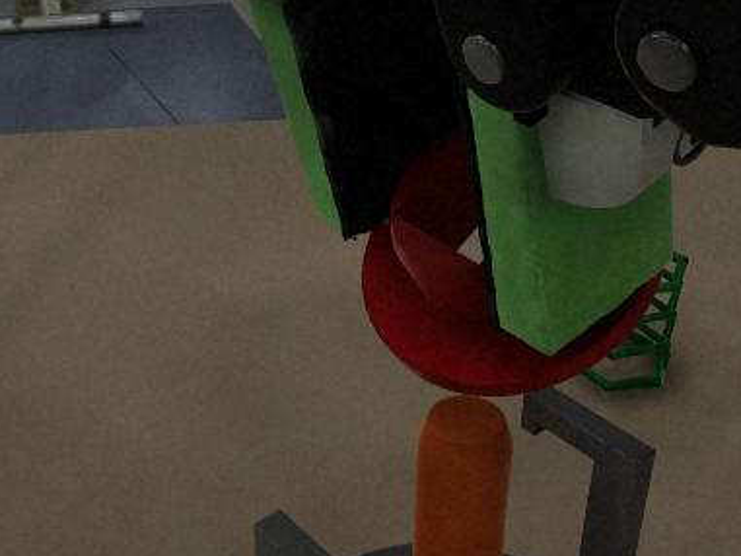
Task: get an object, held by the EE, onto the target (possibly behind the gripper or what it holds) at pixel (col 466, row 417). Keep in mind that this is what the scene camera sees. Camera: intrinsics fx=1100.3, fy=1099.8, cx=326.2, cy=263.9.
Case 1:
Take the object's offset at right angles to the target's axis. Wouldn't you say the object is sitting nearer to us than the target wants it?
No

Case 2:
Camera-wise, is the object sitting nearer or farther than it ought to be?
farther

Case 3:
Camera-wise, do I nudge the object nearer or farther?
nearer

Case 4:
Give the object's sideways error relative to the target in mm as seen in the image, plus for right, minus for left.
+4.4 mm

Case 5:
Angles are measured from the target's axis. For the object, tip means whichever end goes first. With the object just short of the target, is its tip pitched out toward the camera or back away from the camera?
Back away from the camera

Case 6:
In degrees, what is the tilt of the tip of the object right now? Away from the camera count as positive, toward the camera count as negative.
+27.3°

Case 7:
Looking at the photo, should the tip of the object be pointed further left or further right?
It should be pointed further left.

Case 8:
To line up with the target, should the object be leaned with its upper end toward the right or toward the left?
Its upper end should be leaned toward the right.
